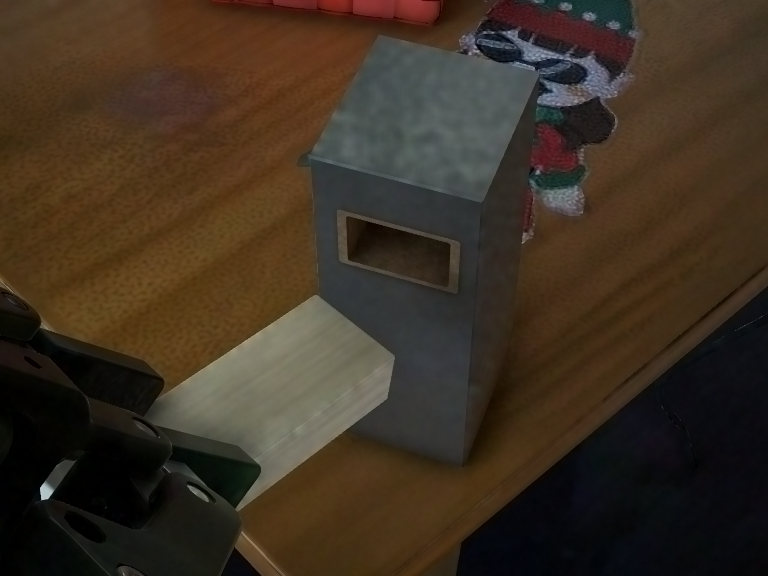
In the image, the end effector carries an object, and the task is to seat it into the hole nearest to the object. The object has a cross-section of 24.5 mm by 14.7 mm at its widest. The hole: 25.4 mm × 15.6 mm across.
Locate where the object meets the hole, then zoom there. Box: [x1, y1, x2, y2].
[0, 120, 430, 550]
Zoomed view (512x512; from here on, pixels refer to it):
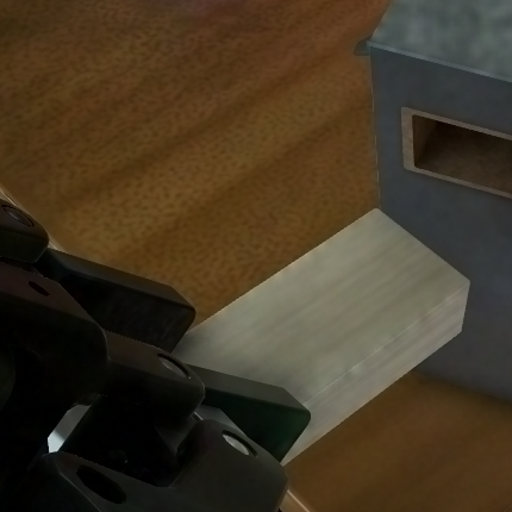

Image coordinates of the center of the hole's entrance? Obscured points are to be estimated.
(473, 157)

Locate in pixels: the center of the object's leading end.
(419, 268)

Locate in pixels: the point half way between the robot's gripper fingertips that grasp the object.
(205, 401)

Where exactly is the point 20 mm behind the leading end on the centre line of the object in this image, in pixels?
(342, 323)

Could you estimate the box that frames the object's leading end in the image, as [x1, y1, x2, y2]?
[370, 205, 472, 332]

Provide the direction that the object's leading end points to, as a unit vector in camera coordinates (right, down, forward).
[0.68, -0.47, 0.57]

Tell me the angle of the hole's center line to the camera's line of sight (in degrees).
51 deg

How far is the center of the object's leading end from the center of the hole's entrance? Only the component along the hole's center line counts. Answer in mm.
27.7 mm

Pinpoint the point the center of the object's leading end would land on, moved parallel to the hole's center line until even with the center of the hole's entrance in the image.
(470, 164)

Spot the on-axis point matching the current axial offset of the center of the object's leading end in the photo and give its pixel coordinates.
(422, 262)

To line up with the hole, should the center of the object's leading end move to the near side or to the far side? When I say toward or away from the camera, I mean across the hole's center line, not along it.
near side

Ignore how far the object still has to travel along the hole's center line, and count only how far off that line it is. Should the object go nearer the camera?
Yes

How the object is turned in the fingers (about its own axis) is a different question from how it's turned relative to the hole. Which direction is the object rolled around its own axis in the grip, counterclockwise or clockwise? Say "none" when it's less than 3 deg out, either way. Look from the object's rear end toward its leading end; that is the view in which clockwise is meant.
none

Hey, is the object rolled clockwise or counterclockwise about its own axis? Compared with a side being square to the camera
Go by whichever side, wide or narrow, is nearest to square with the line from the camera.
counterclockwise

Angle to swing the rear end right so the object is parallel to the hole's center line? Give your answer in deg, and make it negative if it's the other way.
+24

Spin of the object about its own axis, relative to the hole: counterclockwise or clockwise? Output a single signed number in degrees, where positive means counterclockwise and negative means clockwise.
-4

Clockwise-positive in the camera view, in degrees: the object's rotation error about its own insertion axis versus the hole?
4°

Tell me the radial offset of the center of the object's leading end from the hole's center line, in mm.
2.4 mm
